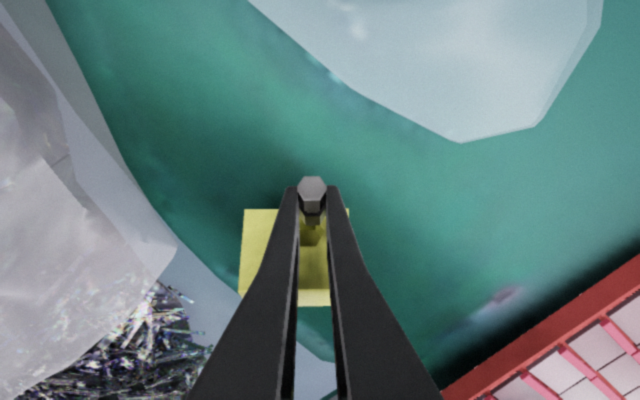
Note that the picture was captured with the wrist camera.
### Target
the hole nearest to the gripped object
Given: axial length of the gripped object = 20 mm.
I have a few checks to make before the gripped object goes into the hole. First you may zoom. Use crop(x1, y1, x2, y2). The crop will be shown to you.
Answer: crop(270, 170, 370, 270)
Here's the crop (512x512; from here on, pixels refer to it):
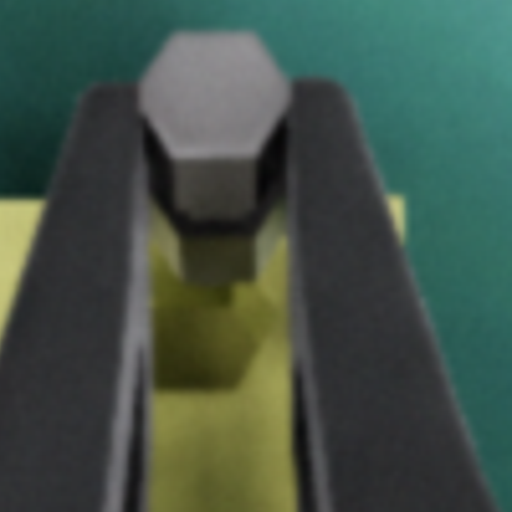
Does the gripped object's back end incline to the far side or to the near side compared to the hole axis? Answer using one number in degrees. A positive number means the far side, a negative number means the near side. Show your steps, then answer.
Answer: If it were straight, the gripped object would be seen about 25° from end-on
It's seen about 25° from end-on
Its back end leans 25 - 25 = 0°
So: 0
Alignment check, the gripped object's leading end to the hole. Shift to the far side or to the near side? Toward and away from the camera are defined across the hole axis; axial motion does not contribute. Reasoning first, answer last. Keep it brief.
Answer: Leading end at (218, 230), hole at (190, 316)
Gap along the axis ≈ 11.4 mm
Pushed straight in, it lands at (219, 294)
Its miss has a component of 21.2 px to the far side
Scale that way ≈ 12.46 px/mm
Offset = 21.2 / 12.46 = 1.7 mm
So: Near side
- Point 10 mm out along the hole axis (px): (187, 262)
